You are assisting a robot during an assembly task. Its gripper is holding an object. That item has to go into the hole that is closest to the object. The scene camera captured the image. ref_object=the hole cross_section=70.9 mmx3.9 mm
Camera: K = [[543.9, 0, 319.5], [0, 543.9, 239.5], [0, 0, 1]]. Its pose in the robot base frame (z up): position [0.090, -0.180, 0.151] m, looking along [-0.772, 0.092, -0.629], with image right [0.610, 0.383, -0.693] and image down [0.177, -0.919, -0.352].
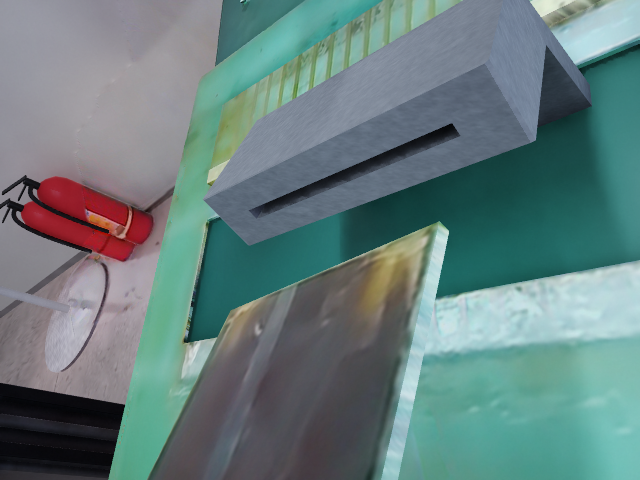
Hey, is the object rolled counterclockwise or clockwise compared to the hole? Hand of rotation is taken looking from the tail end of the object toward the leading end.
Counterclockwise
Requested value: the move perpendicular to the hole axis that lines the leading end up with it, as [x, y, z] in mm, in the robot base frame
[-3.8, 0.0, 4.3]
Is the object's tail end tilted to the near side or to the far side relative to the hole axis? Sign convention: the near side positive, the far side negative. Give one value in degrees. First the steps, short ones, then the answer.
Leading end at (320, 277)
30 mm back along its center line: (275, 393)
If it were straight, that would be at (271, 392)
The difference has a component of 0.5 px to the far side
At about 2.1 px/mm, that's 0.5 / 2.1 = 0.2 mm
Its tail end leans asin(0.2 / 30) = 0° that way
Answer: 0
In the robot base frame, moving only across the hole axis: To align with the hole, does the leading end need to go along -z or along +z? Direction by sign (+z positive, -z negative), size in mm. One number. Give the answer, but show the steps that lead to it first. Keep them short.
Move right ≈ -5.7 mm, along [0.63, -0.02, -0.77]
Move to the far side ≈ 0.3 mm, along [-0.65, -0.56, -0.51]
z: -5.7 × -0.77 + 0.3 × -0.51 = 4.2 mm
Answer: +4.2
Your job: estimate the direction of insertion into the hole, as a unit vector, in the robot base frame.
[-0.42, 0.83, -0.37]
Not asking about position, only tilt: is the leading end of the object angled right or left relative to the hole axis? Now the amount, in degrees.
1° left
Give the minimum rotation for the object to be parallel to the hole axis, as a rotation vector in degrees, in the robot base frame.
[-1, -1, 0]
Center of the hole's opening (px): (338, 178)
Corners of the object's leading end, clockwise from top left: (231, 309), (439, 221), (449, 231), (239, 315)
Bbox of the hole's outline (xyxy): [248, 123, 460, 219]
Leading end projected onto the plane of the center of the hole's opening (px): (358, 186)
